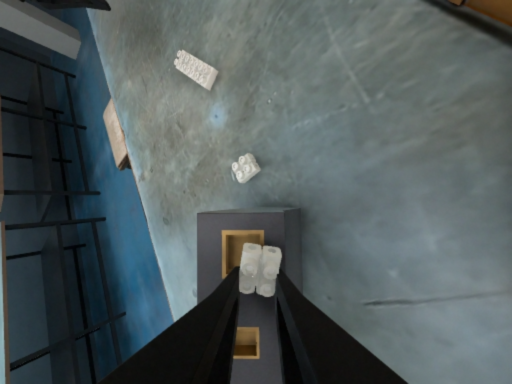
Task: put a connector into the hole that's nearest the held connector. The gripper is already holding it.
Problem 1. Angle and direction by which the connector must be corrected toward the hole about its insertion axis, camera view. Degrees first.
10° counterclockwise
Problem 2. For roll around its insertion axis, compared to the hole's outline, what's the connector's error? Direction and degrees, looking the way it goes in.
Clockwise 10°
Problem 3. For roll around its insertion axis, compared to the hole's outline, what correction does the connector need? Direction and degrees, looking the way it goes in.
Counterclockwise 10°
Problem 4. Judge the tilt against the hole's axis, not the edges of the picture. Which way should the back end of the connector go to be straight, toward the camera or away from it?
Toward the camera, by 15°.
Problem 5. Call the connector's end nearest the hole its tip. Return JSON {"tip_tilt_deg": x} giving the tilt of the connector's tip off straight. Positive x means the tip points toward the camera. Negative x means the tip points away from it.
{"tip_tilt_deg": 15}
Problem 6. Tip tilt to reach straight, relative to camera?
15° away from the camera.
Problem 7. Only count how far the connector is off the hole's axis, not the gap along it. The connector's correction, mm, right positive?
-10.4 mm
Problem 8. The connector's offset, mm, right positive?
10.4 mm
